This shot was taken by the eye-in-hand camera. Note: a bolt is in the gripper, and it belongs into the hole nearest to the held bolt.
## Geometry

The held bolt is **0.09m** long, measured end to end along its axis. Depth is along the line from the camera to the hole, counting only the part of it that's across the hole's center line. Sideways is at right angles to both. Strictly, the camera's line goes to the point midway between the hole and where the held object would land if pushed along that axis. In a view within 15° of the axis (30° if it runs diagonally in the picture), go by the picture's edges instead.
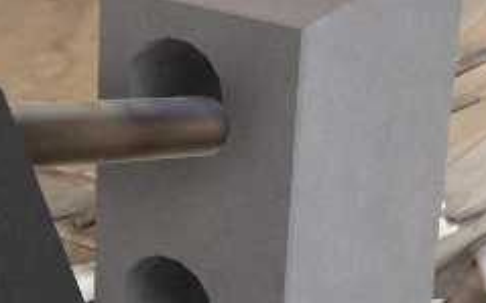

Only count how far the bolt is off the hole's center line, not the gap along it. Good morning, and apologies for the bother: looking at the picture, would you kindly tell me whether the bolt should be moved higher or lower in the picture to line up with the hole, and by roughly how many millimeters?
Higher, by 5 mm
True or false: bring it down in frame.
False
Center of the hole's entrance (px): [174, 90]
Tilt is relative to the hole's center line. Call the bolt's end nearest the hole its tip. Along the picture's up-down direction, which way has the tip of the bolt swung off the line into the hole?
Downward
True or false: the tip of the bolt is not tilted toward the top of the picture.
True
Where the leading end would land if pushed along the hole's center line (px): [219, 120]
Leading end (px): [212, 125]
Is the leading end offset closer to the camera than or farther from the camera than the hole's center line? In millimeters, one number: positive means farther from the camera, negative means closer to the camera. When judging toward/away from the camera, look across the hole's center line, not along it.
-3
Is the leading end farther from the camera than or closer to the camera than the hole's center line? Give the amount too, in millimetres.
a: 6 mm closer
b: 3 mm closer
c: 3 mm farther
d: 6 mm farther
b
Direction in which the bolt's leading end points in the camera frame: [0.70, 0.02, 0.72]
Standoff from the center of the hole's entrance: 1 mm
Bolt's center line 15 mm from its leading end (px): [107, 131]
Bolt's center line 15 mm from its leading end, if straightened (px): [128, 180]
